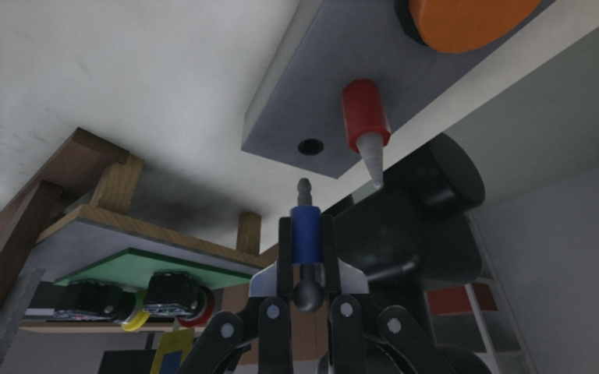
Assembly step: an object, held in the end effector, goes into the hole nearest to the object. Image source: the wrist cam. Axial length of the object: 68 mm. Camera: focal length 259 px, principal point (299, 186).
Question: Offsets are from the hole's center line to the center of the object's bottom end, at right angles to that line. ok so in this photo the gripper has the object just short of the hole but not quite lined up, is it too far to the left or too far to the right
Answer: too far to the left
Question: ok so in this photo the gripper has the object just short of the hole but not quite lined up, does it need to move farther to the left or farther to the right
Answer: farther to the right
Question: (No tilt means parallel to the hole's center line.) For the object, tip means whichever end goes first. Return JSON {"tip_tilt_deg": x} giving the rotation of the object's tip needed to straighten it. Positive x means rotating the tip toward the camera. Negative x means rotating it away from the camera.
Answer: {"tip_tilt_deg": -8.3}
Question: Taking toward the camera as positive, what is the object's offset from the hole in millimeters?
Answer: -5.6 mm
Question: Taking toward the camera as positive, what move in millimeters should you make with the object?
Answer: 5.6 mm
